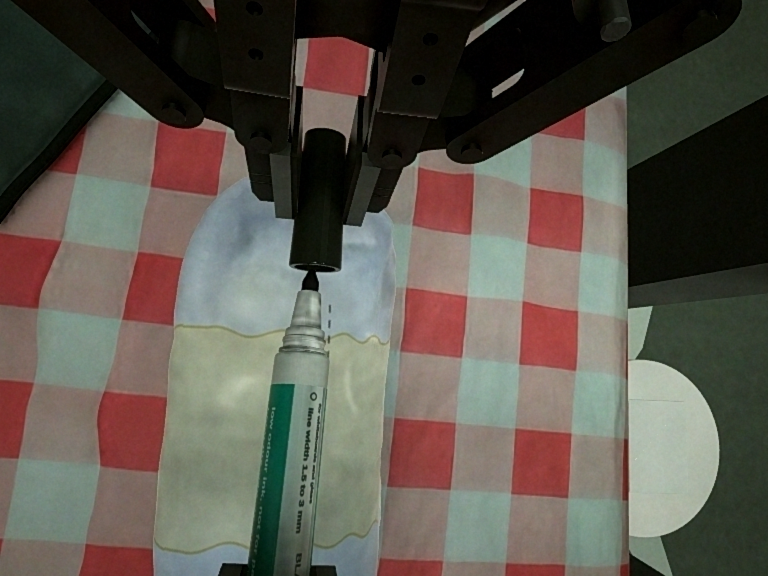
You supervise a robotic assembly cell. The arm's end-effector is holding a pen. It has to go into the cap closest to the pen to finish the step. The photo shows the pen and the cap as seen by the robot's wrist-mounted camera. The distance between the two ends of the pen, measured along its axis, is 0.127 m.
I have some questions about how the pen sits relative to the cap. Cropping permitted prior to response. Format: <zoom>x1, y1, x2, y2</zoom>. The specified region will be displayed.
<zoom>230, 220, 370, 360</zoom>
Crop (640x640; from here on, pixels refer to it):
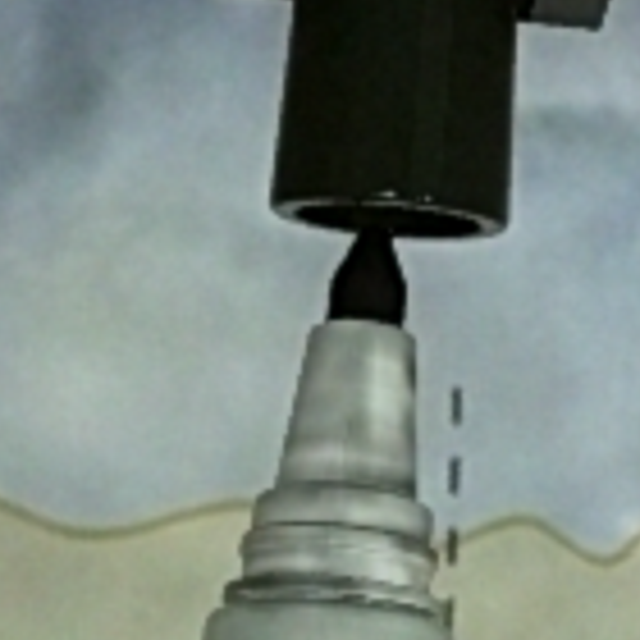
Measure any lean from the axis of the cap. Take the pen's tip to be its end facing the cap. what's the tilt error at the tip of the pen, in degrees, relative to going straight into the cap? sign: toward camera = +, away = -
-11.1°
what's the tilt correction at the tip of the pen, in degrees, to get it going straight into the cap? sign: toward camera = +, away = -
+11.1°
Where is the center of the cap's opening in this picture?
(389, 221)
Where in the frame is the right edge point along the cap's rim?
(482, 228)
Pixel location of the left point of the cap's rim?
(295, 213)
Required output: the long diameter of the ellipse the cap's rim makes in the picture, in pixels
187
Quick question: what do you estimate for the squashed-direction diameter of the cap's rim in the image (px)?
29
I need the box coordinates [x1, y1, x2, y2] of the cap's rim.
[295, 203, 482, 236]
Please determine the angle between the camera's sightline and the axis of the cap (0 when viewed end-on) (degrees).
80.9
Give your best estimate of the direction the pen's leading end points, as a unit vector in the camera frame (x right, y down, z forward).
[0.05, -0.95, 0.32]
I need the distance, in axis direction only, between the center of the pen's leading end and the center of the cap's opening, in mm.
1.1
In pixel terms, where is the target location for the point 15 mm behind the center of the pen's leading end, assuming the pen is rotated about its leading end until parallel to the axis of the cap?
(357, 452)
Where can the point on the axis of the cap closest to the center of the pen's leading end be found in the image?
(388, 237)
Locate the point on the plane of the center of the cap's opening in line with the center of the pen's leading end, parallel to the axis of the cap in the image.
(376, 211)
